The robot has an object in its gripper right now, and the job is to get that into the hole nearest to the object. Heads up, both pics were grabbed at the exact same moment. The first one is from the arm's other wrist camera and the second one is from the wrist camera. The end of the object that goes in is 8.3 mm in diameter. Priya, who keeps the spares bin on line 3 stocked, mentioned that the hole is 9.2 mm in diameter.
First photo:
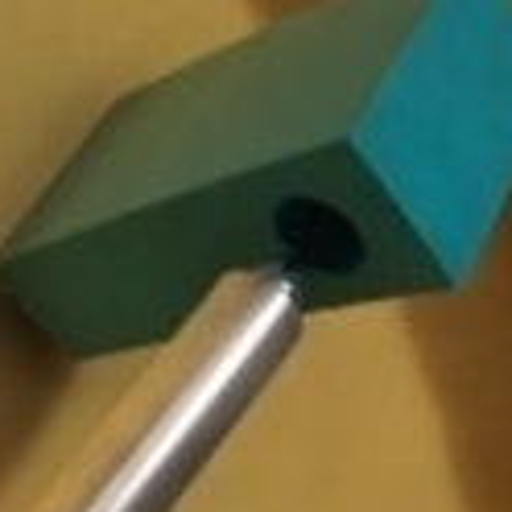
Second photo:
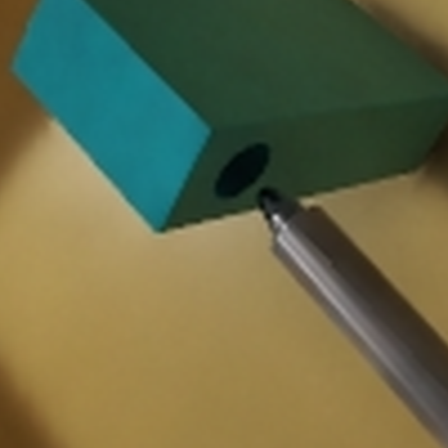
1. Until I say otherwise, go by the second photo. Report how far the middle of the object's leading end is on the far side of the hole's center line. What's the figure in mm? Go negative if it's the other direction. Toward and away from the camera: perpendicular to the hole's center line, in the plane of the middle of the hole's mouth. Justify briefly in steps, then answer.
The second photo: leading end at (260, 189), hole at (242, 171)
The first photo: leading end at (299, 259), hole at (318, 236)
Let g be the gap along the axis, d the offset away from the second photo's camera, and s the offset to the right in the second photo
s ≈ 0.0 mm
In the second photo it looks 3.2 mm out along the axis: 0.89 g + 0.46 d = 3.2
In the first photo it looks -0.3 mm across the axis (right is positive): -0.89 d + 0.46 s = -0.3
Solving: g = 3.4 mm, d = 0.3 mm
Final answer: +0.3

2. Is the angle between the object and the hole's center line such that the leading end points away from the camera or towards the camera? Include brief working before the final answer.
Leading end at (260, 189)
30 mm back along its center line: (422, 368)
If it were straight, that would be at (427, 359)
The difference has a component of 3.8 px away from the camera
At about 2.11 px/mm, that's 3.8 / 2.11 = 1.8 mm
Its rear end leans asin(1.8 / 30) = 3° that way, so its leading end points towards the camera
Final answer: towards

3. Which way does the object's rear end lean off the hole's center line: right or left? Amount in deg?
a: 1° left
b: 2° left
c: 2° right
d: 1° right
b
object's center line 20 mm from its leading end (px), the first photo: (185, 405)
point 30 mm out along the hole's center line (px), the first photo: (164, 475)
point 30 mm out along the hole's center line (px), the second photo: (405, 337)
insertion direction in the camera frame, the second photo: [-0.67, -0.56, 0.49]
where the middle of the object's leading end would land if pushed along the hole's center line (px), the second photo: (244, 172)
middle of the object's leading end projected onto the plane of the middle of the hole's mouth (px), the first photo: (314, 235)
